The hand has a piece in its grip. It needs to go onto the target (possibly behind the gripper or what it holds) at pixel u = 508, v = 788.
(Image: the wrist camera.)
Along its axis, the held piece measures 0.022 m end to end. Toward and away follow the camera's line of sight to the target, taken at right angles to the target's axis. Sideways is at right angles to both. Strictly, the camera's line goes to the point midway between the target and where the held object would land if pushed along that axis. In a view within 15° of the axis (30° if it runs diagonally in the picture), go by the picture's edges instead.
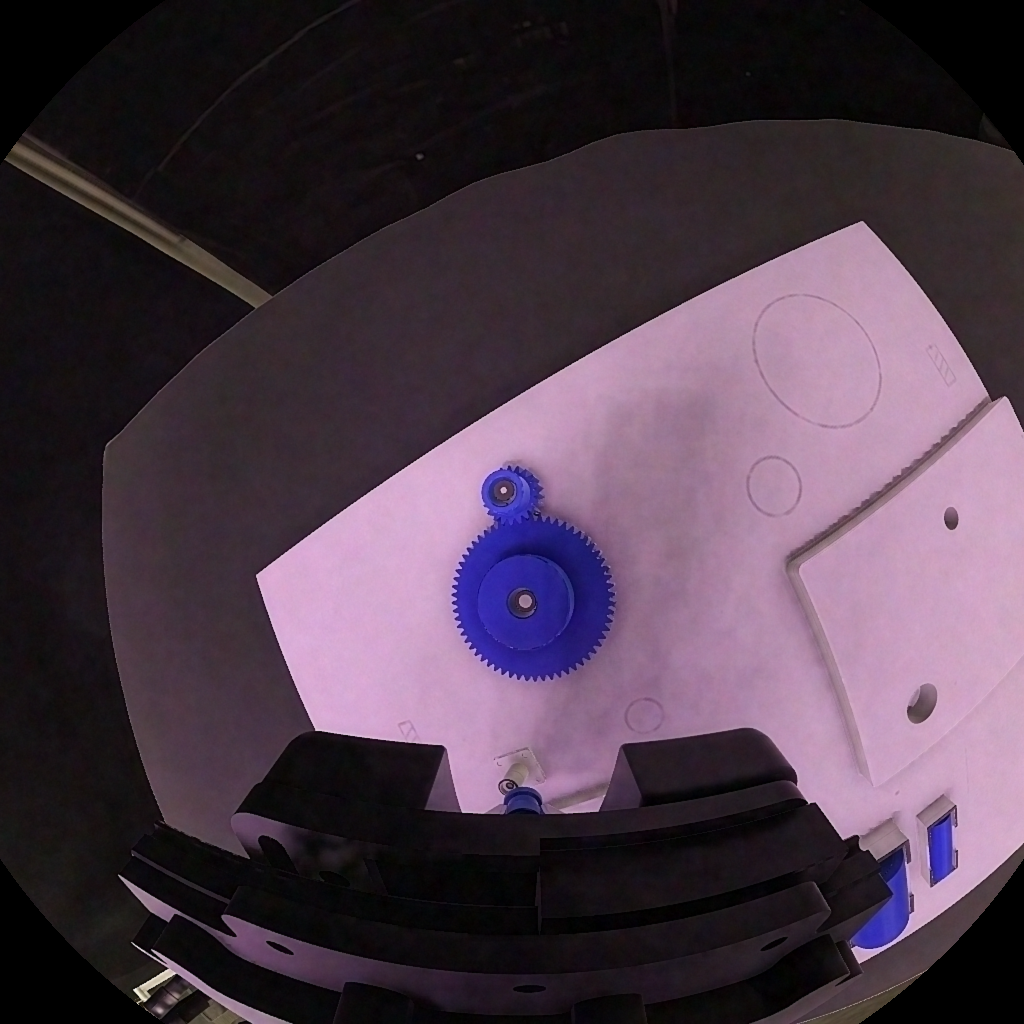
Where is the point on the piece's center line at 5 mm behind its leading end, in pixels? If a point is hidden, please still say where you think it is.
[523, 808]

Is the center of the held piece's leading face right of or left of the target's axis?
Right

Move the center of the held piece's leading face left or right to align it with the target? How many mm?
Left, 7.6 mm

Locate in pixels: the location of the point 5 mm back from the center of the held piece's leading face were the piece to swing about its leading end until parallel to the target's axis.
[519, 807]

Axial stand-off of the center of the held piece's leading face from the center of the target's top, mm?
3.0 mm

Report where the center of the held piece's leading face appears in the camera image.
[523, 801]

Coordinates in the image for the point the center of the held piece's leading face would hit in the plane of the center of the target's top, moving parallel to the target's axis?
[525, 797]

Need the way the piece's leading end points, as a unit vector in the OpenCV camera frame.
[0.02, 0.09, 1.00]

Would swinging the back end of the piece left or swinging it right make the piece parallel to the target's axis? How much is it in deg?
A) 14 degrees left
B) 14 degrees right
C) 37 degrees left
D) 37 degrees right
A

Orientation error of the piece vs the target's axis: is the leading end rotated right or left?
Left
